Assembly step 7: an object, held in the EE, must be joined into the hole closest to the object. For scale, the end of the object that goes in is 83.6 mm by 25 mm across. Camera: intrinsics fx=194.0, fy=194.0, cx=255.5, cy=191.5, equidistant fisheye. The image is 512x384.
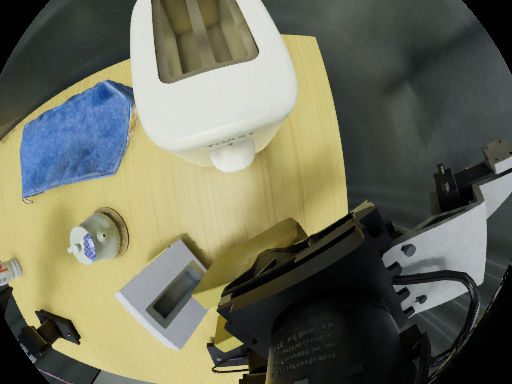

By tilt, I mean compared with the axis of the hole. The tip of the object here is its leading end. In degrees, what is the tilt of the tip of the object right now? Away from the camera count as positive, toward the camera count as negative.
-5°

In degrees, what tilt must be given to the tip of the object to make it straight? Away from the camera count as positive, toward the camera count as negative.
+5°

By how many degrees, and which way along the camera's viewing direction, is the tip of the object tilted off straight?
5° toward the camera

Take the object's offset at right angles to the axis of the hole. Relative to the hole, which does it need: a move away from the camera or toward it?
toward
